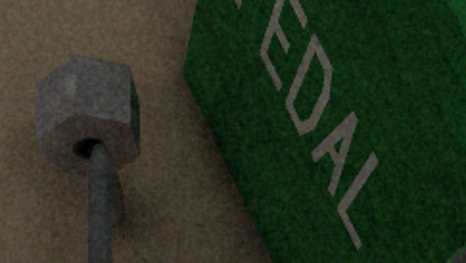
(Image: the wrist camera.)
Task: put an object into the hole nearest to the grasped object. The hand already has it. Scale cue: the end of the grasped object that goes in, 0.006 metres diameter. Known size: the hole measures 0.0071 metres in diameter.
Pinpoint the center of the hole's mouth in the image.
(89, 148)
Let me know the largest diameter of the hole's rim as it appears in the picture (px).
28
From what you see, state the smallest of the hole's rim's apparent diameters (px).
18
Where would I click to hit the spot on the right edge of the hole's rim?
(103, 148)
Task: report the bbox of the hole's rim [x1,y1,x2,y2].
[75, 139, 103, 157]
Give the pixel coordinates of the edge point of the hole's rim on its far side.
(89, 157)
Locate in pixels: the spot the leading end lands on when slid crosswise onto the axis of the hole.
(89, 159)
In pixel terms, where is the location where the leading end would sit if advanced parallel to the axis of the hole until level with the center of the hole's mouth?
(98, 134)
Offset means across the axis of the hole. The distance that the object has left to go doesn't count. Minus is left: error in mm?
2 mm
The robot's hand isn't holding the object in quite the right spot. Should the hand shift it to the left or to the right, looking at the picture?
It should shift it to the left.
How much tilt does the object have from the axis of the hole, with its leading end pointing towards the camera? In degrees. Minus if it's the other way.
0
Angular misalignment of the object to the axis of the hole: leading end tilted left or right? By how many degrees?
0°
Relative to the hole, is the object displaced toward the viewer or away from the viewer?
Toward the viewer
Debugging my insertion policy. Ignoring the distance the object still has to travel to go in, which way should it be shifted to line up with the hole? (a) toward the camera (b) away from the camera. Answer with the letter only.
b
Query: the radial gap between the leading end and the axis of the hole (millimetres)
6
